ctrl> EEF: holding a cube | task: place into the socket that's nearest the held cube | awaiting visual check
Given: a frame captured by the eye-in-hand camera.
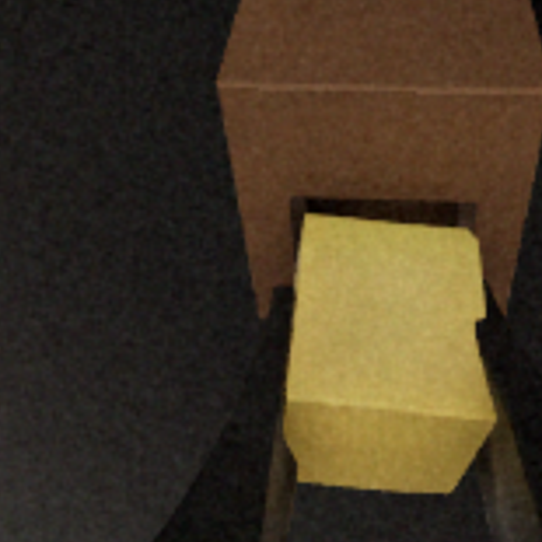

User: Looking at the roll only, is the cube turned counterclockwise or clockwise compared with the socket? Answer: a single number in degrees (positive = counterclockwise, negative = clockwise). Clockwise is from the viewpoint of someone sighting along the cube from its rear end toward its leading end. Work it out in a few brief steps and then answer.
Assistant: Across its leading end, its midline runs from (296, 261) to (458, 276)
Matched to the socket, that would run from (296, 267) to (460, 269)
So it's rolled about 8° clockwise
Final answer: -8
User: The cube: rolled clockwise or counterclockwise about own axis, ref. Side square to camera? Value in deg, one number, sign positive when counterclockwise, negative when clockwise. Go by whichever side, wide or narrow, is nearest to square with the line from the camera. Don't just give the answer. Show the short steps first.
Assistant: Across its leading end, its midline runs from (296, 261) to (458, 276)
Square to the camera, that would run from (296, 268) to (460, 268)
So it's rolled about 9° clockwise
Final answer: -9
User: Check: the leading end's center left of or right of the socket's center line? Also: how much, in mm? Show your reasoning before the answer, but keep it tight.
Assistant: Leading end at (378, 268), socket at (381, 254)
Gap along the axis ≈ 4.5 mm
Pushed straight in, it lands at (378, 250)
Its miss has a component of 2.5 px left
Scale that way ≈ 4.64 px/mm
Offset = 2.5 / 4.64 = 0.5 mm
Final answer: left, 0.5 mm
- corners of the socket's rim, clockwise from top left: (286, 196), (478, 202), (463, 306), (298, 299)
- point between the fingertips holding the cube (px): (377, 319)
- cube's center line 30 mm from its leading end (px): (380, 420)
